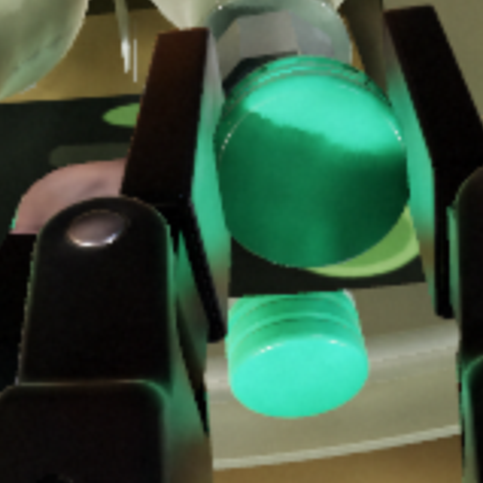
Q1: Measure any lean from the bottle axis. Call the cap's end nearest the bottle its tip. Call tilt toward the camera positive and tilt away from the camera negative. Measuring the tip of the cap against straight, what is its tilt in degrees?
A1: -21°

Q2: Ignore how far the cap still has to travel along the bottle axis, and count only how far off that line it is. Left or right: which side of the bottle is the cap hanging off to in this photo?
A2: right

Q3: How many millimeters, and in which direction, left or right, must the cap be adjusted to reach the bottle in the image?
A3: 2.7 mm, left

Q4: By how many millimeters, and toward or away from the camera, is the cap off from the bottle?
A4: 2.3 mm away from the camera.

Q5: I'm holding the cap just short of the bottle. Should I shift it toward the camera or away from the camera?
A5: I should shift it toward the camera.

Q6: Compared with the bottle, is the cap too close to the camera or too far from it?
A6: Too far
